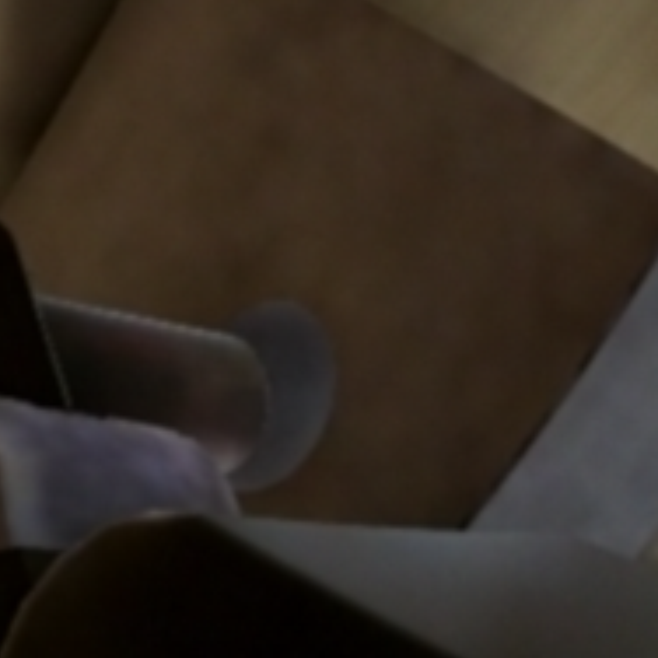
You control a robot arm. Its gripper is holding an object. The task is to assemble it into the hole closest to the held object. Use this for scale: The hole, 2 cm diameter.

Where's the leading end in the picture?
[215, 406]
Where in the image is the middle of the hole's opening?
[258, 394]
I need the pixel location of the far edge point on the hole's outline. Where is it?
[196, 379]
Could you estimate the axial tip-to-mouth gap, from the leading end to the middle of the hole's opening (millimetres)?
6.3 mm
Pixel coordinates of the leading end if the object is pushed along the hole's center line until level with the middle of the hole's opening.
[259, 417]
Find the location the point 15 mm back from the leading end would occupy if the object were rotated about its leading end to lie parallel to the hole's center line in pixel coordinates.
[99, 375]
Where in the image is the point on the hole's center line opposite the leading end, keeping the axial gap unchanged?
[216, 383]
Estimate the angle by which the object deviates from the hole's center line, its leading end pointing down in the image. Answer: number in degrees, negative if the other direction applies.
-5
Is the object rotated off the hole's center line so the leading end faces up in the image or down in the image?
Up
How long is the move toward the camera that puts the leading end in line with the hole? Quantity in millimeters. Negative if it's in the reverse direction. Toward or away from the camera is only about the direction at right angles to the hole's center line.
-1.0
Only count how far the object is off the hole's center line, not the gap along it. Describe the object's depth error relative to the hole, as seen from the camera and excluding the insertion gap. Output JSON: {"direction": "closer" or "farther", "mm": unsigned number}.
{"direction": "closer", "mm": 1.0}
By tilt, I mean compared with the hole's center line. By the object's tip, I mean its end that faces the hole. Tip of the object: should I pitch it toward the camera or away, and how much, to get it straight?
Toward, 6°
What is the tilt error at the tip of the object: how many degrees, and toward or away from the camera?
6° away from the camera
